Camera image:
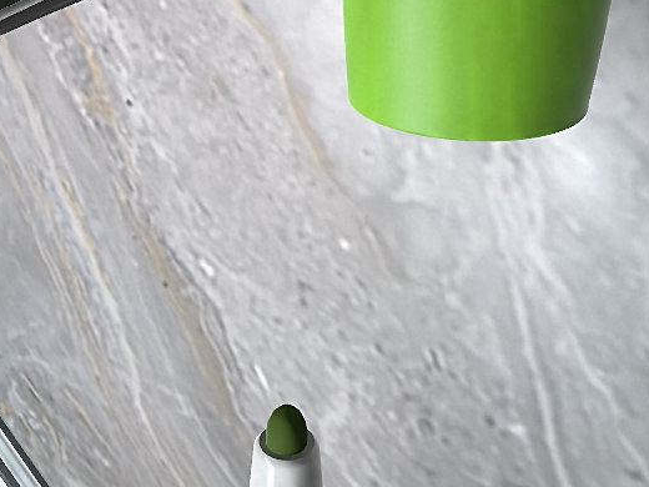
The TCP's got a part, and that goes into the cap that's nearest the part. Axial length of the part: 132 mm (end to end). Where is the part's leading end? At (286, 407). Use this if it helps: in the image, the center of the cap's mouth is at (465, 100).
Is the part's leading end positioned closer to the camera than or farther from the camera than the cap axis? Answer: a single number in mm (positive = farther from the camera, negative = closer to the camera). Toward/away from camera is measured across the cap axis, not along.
5
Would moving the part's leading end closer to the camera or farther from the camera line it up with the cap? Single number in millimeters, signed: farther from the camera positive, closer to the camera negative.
-5
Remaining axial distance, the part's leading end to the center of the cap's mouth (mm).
21 mm
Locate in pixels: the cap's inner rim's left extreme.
(361, 97)
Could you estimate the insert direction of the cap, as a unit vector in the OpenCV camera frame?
[-0.01, -0.92, -0.40]
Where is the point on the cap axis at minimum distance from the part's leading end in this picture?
(437, 468)
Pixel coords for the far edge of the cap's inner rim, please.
(457, 70)
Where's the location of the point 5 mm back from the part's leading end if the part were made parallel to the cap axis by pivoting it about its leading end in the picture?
(287, 472)
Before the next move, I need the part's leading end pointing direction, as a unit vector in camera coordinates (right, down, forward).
[0.00, -0.90, -0.44]
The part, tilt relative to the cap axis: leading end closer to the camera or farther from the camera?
closer
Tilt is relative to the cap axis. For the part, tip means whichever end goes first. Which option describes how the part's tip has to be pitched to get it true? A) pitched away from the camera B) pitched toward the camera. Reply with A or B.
A
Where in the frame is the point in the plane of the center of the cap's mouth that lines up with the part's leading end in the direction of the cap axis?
(285, 66)
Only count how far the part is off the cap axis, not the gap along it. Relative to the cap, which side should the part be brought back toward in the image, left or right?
Right
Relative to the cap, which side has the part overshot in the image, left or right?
Left
